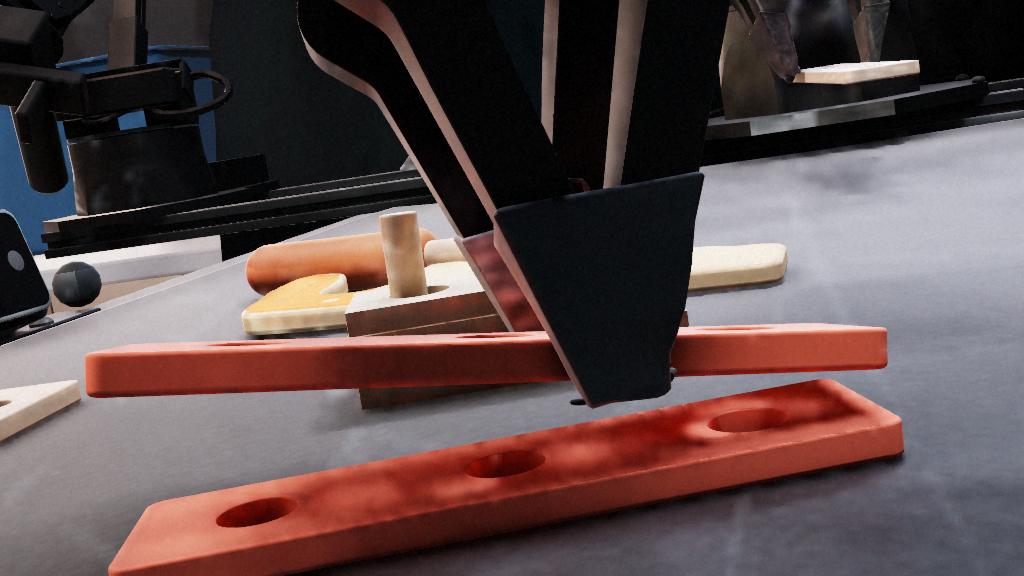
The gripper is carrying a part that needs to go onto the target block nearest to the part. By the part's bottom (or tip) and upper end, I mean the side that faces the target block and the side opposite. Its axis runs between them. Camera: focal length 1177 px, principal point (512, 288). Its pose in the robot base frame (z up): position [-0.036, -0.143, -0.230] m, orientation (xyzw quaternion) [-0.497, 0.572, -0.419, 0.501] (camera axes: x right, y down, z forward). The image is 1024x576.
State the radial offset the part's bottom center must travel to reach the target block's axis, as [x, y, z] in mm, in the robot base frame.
[-1.7, 0.3, 0.0]
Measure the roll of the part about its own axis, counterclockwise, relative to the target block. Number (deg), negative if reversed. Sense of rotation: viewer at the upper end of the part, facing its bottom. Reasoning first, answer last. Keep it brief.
Across its bottom, its midline runs from (108, 389) to (855, 363)
Matched to the target block, that would run from (108, 389) to (857, 363)
So it's rolled about 1° counterclockwise
=> 1
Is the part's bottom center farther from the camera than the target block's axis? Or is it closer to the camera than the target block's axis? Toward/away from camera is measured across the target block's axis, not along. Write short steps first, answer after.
Bottom at (495, 376), target block at (507, 463)
Gap along the axis ≈ 12.8 mm
Pushed straight on, it lands at (509, 460)
Its miss has a component of 3.4 px farther from the camera
Scale that way ≈ 1.99 px/mm
Offset = 3.4 / 1.99 = 1.7 mm
=> farther
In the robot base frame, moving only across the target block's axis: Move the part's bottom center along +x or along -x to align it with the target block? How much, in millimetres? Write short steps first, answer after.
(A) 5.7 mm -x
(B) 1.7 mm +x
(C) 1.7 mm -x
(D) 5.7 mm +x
Move right ≈ -0.4 mm, along [0.05, -1.00, 0.00]
Move farther from the camera ≈ -1.7 mm, along [1.00, 0.05, 0.00]
x: -0.4 × 0.05 + -1.7 × 1.0 = -1.7 mm
=> C
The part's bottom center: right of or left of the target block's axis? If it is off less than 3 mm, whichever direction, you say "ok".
ok
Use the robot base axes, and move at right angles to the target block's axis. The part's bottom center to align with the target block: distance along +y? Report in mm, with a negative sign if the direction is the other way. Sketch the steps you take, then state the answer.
Move right ≈ -0.4 mm, along [0.05, -1.00, 0.00]
Move farther from the camera ≈ -1.7 mm, along [1.00, 0.05, 0.00]
y: -0.4 × -1.0 + -1.7 × 0.05 = 0.3 mm
=> 0.3
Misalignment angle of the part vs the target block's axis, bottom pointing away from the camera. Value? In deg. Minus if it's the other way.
-8
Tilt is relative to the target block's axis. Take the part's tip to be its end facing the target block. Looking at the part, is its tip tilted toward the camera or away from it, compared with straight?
toward
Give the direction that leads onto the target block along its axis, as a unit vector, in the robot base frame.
[0.00, 0.00, -1.00]
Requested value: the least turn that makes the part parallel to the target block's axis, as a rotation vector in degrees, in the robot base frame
[-7, -9, 0]
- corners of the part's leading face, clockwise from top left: (80, 399), (130, 381), (817, 357), (900, 370)
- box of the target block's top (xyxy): [102, 375, 911, 574]
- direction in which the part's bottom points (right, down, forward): [0.03, 1.00, 0.00]
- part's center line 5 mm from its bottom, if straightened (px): (489, 342)
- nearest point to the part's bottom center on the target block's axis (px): (493, 379)
